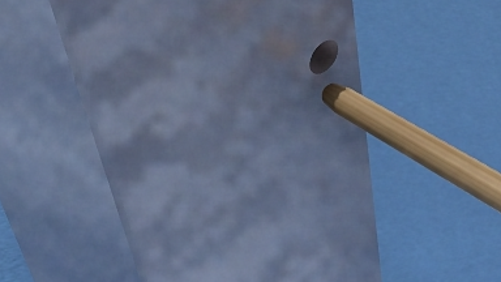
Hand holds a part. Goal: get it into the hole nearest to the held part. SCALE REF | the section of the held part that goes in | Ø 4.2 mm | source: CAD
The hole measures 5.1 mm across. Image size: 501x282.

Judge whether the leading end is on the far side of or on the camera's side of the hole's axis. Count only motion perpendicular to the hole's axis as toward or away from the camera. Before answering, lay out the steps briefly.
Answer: Leading end at (326, 91), hole at (323, 57)
Gap along the axis ≈ 1.2 mm
Pushed straight in, it lands at (320, 86)
Its miss has a component of 14.0 px away from the camera
Scale that way ≈ 4.37 px/mm
Offset = 14.0 / 4.37 = 3.2 mm
Answer: Far side

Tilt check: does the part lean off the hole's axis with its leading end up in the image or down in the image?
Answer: Down

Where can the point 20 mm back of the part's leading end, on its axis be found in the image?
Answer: (440, 157)

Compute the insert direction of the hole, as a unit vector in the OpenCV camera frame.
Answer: [-0.74, -0.56, 0.37]

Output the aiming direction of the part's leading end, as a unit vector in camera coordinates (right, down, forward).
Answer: [-0.79, -0.49, 0.36]

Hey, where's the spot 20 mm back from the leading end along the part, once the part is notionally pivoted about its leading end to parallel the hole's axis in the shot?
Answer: (432, 167)
